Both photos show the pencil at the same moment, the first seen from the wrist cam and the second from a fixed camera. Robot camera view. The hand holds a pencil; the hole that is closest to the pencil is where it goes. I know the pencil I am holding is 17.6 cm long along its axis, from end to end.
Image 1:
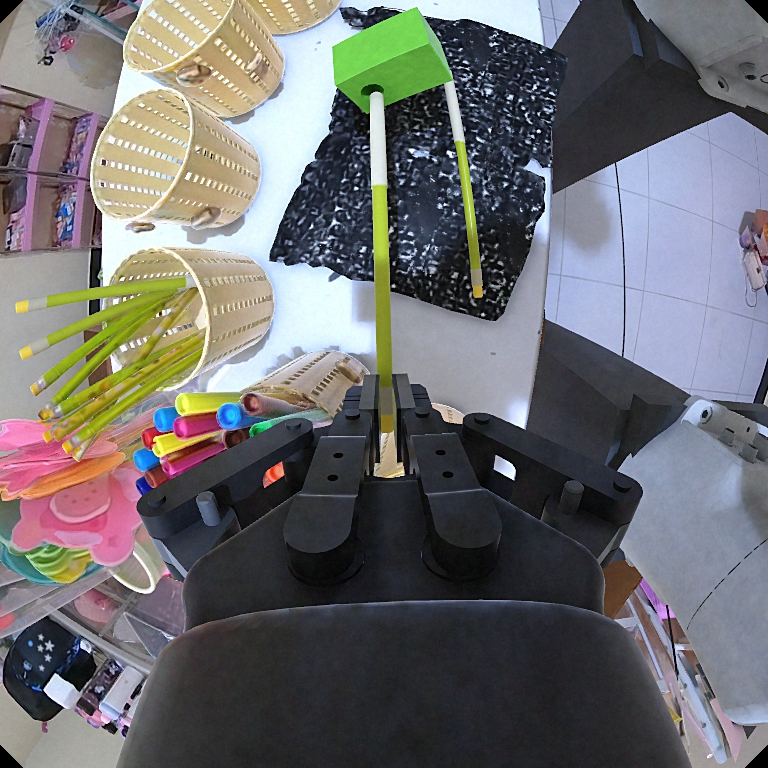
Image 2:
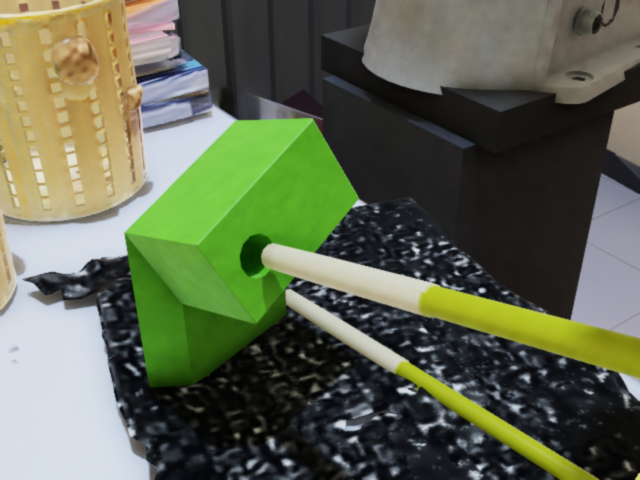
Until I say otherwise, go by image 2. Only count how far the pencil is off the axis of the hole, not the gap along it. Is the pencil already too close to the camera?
No
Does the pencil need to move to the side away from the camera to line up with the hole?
No
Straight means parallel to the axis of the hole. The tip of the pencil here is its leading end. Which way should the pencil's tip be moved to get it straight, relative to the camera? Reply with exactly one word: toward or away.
toward
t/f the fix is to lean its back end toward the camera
false
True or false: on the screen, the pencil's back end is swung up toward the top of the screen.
False
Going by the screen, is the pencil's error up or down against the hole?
The error is up on the screen.
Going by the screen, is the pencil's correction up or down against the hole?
The correction is down on the screen.
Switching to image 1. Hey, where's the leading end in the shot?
[376, 94]
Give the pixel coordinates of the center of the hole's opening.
[372, 91]
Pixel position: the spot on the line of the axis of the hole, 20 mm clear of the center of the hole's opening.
[375, 116]
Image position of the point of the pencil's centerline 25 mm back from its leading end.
[377, 127]
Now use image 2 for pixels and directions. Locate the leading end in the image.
[268, 255]
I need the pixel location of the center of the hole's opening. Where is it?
[257, 256]
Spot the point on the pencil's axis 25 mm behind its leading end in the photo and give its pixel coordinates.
[324, 270]
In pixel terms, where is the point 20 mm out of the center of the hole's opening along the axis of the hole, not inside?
[304, 264]
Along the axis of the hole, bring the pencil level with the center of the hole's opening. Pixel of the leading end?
[263, 254]
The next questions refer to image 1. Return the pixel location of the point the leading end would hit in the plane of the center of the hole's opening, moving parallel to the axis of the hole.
[376, 91]
